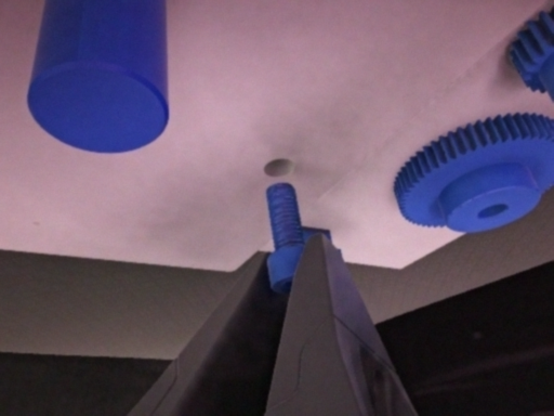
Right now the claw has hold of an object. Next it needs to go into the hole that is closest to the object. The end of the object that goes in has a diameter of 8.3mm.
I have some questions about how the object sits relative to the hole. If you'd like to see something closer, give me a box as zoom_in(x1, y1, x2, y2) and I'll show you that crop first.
zoom_in(200, 120, 370, 290)
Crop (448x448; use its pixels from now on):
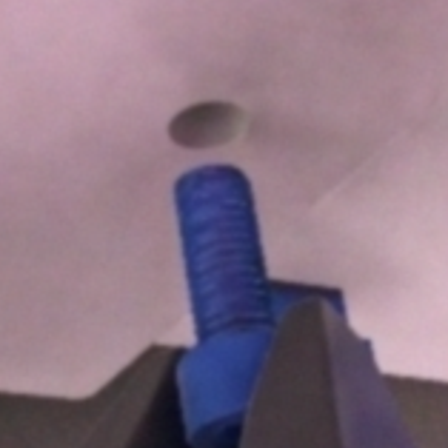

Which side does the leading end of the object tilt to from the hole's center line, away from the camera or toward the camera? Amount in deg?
0 degrees

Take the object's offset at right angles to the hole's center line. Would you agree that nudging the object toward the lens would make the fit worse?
Yes

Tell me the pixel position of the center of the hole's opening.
(208, 126)

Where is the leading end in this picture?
(211, 185)

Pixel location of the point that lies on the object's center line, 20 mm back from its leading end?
(242, 354)

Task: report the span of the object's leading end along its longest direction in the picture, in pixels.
78 px

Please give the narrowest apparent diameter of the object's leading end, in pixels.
41 px

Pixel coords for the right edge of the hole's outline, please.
(248, 120)

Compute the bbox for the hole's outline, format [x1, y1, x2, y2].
[169, 102, 248, 149]

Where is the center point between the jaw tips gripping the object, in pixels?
(265, 338)

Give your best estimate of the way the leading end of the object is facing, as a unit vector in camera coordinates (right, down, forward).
[-0.15, -0.85, 0.50]

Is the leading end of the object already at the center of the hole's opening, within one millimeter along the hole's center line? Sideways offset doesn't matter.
no

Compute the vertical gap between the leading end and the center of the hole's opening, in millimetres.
9.1 mm

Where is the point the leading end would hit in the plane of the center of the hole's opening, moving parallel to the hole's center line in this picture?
(200, 116)

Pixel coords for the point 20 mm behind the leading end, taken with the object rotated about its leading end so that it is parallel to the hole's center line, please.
(240, 355)
